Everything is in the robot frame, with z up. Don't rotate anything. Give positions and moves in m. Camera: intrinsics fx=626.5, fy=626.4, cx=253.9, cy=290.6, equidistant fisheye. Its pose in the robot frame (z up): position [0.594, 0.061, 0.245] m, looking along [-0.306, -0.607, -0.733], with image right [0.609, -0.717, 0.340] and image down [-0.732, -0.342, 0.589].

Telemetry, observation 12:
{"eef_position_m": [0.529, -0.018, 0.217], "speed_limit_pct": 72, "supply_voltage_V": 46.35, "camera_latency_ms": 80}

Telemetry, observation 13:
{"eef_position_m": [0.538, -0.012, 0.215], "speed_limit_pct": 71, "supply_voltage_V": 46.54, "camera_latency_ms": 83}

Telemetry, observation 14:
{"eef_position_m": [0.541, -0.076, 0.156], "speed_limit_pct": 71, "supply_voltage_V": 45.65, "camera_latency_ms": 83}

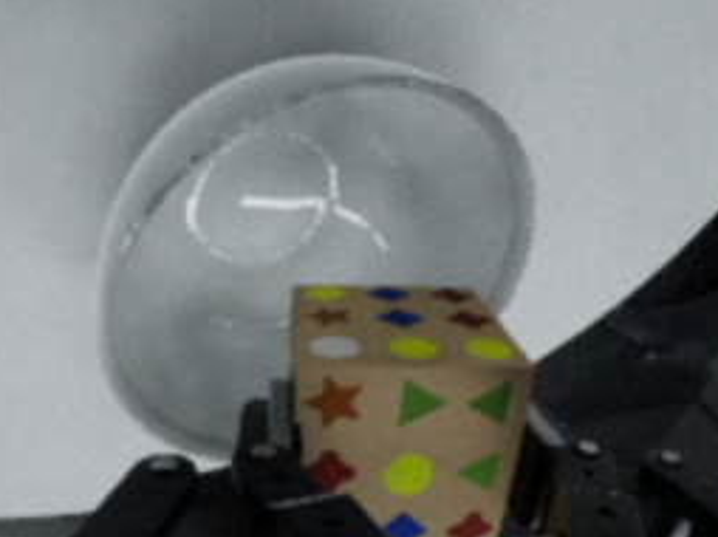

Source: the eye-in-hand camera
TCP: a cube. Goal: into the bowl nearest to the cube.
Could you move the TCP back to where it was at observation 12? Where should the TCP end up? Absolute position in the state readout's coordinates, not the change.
[0.529, -0.018, 0.217]
